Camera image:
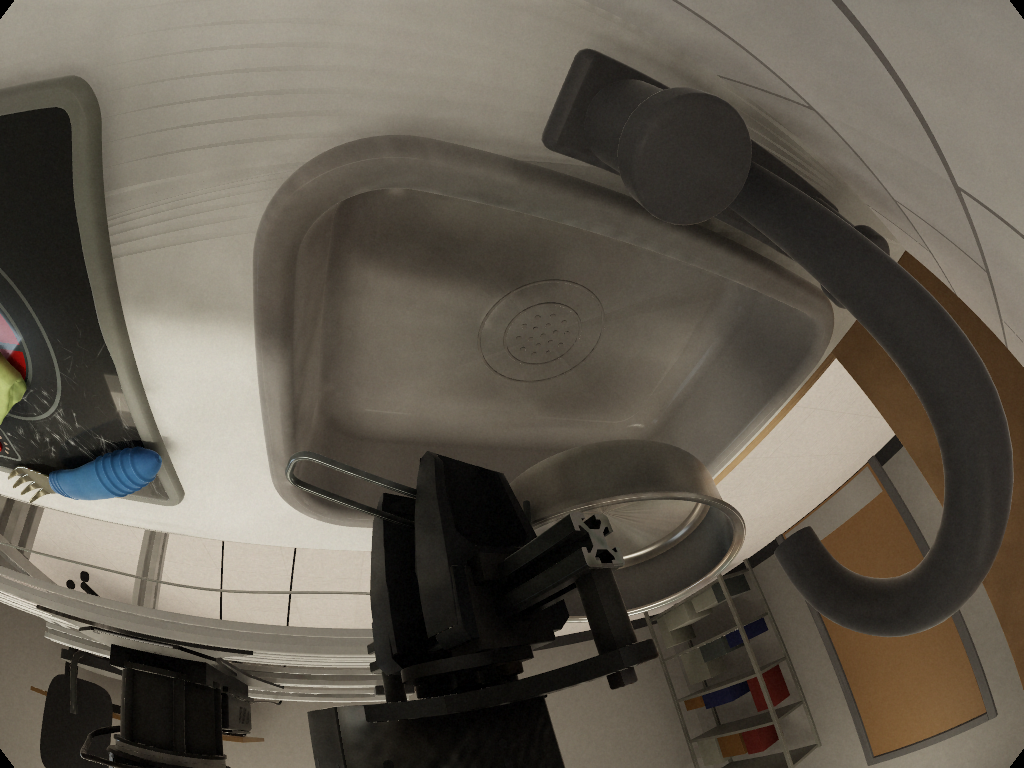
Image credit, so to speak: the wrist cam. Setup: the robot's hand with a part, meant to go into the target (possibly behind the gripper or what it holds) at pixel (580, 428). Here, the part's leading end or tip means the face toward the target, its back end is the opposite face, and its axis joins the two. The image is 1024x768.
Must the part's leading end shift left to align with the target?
No
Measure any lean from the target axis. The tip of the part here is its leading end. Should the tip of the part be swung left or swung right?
It should be swung left.
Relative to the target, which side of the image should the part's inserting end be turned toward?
Left
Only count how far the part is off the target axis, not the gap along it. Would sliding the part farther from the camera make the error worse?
Yes
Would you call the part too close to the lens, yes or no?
No
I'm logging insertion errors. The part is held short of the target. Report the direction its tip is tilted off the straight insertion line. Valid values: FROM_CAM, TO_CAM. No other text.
FROM_CAM
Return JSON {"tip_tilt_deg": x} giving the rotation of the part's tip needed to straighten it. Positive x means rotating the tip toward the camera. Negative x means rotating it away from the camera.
{"tip_tilt_deg": 11}
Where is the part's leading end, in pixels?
[602, 511]
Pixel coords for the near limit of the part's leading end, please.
[579, 442]
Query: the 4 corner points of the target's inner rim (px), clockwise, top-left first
[293, 160], [840, 326], [668, 512], [294, 517]
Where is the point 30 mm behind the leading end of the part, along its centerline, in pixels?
[615, 578]
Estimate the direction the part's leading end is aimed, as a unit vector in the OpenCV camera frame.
[-0.03, -0.62, 0.78]
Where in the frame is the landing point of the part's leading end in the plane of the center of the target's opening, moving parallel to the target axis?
[579, 448]
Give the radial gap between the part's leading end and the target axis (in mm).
14.5 mm
